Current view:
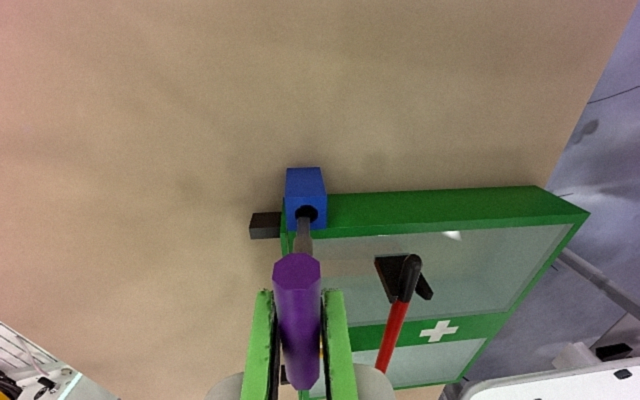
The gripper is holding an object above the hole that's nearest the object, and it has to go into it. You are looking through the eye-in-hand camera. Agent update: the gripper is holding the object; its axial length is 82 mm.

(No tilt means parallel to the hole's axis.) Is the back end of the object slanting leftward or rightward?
It slants leftward.
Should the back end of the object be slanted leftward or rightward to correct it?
It should be slanted rightward.
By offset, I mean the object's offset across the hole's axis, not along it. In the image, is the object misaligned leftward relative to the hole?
Yes
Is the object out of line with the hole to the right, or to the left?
left
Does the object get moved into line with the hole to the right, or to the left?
right
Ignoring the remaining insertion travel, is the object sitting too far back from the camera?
Yes.
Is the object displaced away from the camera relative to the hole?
Yes
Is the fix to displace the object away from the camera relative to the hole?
No
